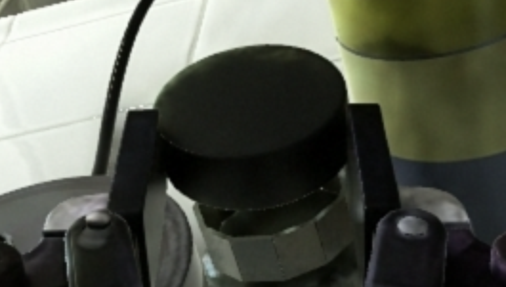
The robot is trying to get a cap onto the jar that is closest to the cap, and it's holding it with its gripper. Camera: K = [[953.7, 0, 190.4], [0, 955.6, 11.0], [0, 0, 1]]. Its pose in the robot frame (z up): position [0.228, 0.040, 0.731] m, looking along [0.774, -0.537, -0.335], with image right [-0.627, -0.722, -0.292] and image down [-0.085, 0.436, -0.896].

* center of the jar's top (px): (271,190)
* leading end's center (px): (257,147)
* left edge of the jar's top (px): (193,214)
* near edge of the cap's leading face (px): (276,209)
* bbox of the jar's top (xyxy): [194, 146, 350, 241]
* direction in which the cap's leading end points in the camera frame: [0.21, 0.85, 0.47]
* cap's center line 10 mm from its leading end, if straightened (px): (245,109)
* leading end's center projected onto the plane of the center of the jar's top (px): (272,194)
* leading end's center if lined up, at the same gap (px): (256,143)
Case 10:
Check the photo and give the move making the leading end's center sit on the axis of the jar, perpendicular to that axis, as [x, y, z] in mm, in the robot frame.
[1.5, -1.2, 0.0]
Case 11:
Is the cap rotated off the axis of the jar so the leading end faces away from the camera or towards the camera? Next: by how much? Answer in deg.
9° away
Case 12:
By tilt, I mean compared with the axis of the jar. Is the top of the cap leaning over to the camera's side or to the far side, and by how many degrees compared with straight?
To the camera's side, 9 degrees.
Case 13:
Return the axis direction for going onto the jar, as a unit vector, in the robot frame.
[0.00, 0.00, -1.00]
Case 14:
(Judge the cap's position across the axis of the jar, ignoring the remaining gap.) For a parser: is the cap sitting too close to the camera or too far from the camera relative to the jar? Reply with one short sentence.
It is too close to the camera.
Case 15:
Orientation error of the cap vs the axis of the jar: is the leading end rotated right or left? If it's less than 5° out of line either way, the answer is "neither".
neither
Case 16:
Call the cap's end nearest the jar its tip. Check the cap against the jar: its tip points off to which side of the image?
Left
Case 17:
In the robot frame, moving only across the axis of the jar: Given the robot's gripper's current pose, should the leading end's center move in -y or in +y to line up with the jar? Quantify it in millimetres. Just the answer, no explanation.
1.2 mm -y
